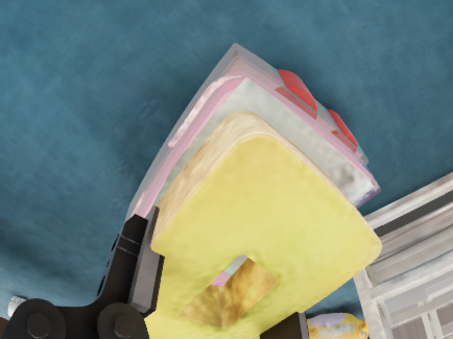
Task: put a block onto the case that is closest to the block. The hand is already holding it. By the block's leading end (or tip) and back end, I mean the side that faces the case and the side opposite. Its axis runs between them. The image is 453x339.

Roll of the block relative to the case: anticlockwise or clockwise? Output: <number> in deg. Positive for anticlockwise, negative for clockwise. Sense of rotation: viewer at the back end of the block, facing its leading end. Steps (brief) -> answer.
Across its leading end, its midline runs from (144, 220) to (273, 282)
Matched to the case, that would run from (141, 225) to (277, 279)
So it's rolled about 5° clockwise
=> -5
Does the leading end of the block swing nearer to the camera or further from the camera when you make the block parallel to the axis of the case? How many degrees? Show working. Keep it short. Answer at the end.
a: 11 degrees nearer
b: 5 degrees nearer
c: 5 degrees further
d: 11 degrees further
Leading end at (218, 256)
20 mm back along its center line: (222, 294)
If it were straight, that would be at (219, 299)
The difference has a component of 4.1 px nearer to the camera
At about 1.06 px/mm, that's 4.1 / 1.06 = 3.9 mm
Its back end leans asin(3.9 / 20) = 11° that way, so its leading end points further from the camera
=> a
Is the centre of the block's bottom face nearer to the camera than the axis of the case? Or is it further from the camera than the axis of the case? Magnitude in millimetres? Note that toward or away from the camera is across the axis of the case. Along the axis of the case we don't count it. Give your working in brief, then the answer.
Leading end at (218, 256), case at (228, 234)
Gap along the axis ≈ 14.1 mm
Pushed straight on, it lands at (218, 231)
Its miss has a component of 4.2 px nearer to the camera
Scale that way ≈ 1.33 px/mm
Offset = 4.2 / 1.33 = 3.2 mm
=> Nearer, 3.2 mm
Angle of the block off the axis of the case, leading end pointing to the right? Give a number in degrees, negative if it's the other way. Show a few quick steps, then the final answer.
Leading end at (218, 256)
20 mm back along its center line: (222, 294)
If it were straight, that would be at (219, 299)
The difference has a component of 3.7 px to the right
At about 2.6 px/mm, that's 3.7 / 2.6 = 1.4 mm
Its back end leans asin(1.4 / 20) = 4° that way, so its leading end points to the left
=> -4
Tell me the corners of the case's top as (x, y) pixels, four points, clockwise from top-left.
(242, 70), (383, 192), (223, 299), (113, 268)
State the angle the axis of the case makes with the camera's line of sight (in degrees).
52 degrees
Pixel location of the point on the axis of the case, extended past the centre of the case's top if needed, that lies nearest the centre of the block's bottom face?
(229, 260)
